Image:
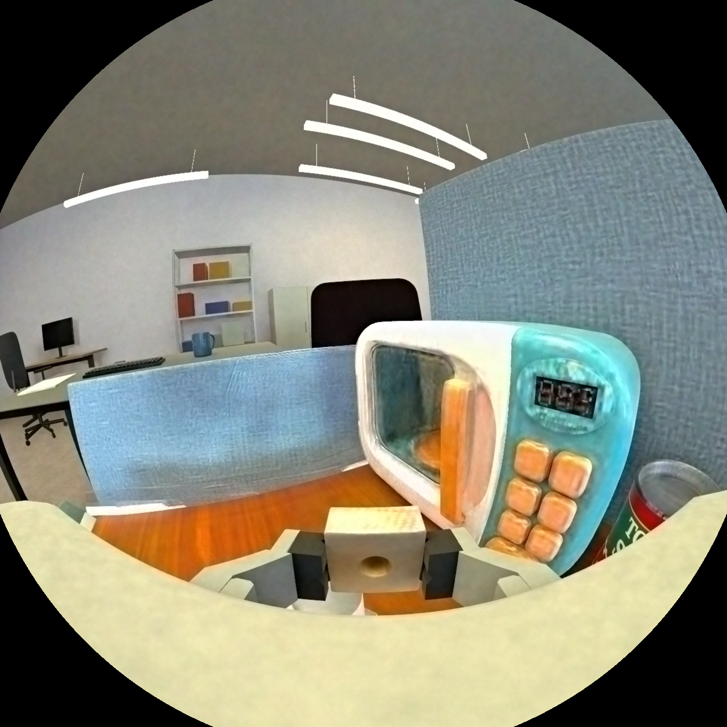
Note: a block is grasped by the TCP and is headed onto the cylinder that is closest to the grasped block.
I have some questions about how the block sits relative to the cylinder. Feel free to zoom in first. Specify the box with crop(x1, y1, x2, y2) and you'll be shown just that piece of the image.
crop(290, 447, 570, 727)
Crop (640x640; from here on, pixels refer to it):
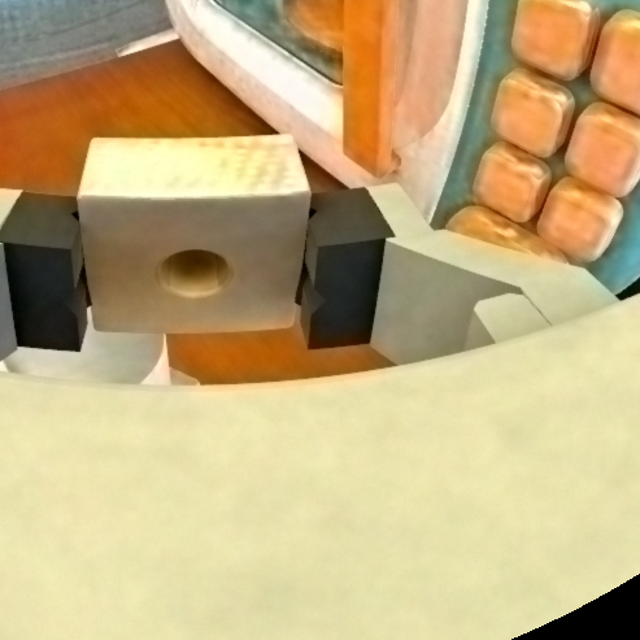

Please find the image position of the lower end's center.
x=193, y=301

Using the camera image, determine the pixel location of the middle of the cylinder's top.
x=81, y=336

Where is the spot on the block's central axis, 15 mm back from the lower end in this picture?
x=193, y=237

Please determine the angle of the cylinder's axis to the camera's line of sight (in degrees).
31°

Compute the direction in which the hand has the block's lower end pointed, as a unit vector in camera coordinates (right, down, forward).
[0.02, 1.00, 0.06]

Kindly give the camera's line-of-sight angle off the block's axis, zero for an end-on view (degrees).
41°

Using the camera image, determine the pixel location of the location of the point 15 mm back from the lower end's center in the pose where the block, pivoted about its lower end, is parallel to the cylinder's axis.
x=190, y=248

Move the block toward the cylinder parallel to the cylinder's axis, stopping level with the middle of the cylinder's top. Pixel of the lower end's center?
x=194, y=341

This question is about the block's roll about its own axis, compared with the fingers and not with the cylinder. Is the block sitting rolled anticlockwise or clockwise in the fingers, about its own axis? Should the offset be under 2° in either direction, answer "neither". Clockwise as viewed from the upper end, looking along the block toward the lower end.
neither

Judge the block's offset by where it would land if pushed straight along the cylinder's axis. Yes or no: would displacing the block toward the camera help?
No

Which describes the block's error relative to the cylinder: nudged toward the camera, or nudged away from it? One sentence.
It's nudged toward the camera.

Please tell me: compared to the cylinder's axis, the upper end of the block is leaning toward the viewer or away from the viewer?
away

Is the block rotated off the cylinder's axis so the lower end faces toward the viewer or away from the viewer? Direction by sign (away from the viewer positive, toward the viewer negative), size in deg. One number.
-8

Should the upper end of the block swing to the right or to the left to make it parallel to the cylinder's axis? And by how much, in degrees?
left, 3°

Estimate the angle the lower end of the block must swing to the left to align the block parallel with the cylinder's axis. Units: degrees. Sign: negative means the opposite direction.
-3

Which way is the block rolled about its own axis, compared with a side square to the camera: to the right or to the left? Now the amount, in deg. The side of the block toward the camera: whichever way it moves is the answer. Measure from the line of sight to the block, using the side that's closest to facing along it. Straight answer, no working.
right, 1°

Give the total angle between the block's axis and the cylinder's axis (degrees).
8°
